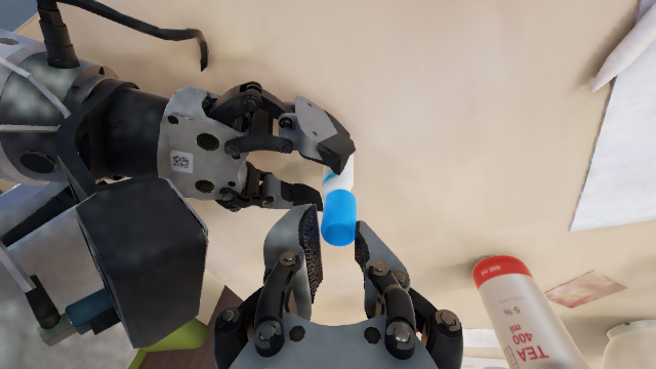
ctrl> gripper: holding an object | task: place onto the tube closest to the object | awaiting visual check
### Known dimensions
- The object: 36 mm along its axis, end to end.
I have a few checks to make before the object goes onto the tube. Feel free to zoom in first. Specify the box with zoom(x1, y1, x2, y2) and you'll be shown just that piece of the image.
zoom(300, 150, 410, 260)
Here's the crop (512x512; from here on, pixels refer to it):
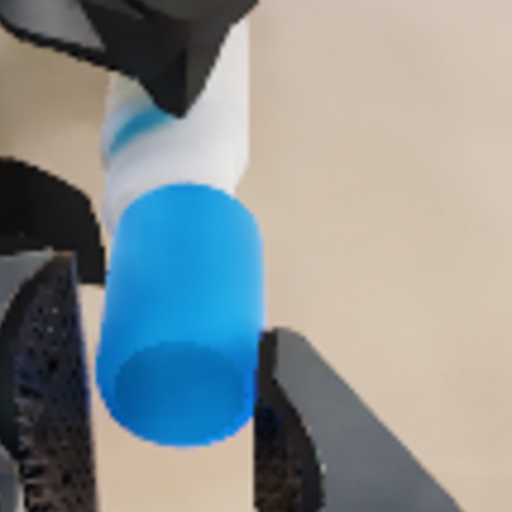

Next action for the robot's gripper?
Swing the object's rear end 8 degrees farther from the camera, pivoting on its leading end. Move the object 3.6 mm left and 2.7 mm closer to the camera. Then slide it straight on.

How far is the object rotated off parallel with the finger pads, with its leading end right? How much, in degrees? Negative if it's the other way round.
1

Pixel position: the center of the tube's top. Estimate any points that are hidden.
(167, 220)

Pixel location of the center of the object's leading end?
(187, 245)

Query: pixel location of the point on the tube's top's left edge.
(100, 215)

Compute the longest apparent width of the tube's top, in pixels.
133

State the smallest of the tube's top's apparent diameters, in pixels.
99

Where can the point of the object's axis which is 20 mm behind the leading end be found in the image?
(183, 320)

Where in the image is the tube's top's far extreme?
(163, 268)

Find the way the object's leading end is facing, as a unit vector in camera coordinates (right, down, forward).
[0.07, -0.50, 0.86]

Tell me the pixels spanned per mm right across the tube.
6.1

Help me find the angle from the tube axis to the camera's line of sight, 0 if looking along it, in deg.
41

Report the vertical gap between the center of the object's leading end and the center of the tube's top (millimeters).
2.8

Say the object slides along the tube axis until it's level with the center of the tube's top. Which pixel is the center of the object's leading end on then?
(188, 233)
